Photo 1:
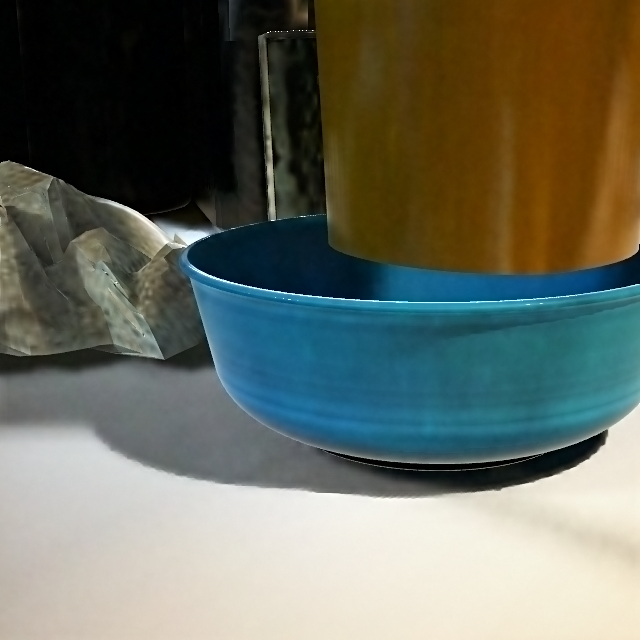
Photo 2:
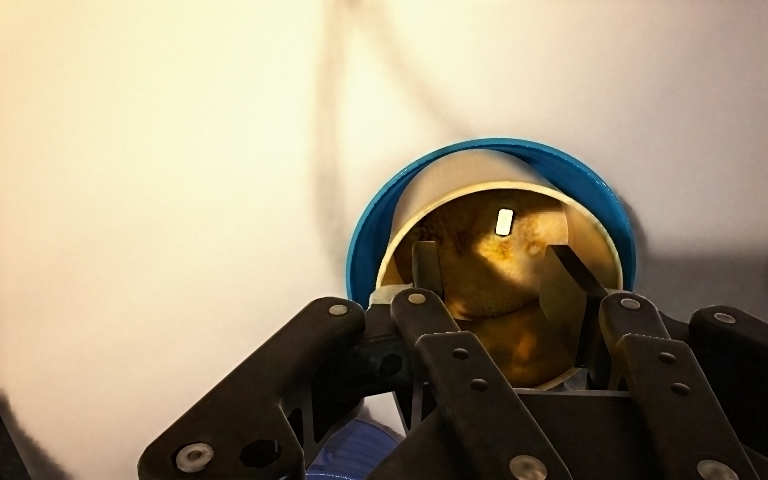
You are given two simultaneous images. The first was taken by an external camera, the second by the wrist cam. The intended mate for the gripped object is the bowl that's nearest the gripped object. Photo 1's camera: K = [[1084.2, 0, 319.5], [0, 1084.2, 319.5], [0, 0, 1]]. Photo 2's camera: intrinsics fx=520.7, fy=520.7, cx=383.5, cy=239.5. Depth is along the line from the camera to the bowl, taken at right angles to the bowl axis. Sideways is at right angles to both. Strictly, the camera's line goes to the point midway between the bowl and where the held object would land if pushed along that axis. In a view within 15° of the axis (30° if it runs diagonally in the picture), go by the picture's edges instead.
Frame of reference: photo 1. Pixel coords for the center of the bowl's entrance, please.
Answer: (432, 246)
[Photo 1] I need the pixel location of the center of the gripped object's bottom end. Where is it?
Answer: (480, 247)
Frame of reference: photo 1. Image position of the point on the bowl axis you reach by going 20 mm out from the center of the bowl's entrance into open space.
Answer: (433, 160)
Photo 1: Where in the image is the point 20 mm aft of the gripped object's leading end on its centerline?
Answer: (482, 152)
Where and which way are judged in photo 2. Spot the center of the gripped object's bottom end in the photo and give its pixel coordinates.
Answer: (474, 232)
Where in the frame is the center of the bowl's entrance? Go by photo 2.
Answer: (488, 282)
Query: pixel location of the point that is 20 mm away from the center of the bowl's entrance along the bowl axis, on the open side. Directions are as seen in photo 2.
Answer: (496, 305)
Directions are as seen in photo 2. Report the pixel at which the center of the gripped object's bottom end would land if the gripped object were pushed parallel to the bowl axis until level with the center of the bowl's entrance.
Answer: (473, 228)
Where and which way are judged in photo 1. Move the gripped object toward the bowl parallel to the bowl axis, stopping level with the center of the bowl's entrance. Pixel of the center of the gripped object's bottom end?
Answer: (480, 265)
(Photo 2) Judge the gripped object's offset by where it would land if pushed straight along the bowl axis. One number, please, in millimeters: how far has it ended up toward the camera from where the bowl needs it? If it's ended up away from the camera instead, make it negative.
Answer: +24.5 mm
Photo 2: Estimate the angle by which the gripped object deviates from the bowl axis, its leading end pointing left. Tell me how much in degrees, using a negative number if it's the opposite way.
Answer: -0.8
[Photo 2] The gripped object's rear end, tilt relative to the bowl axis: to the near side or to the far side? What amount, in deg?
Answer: 1.3° to the far side
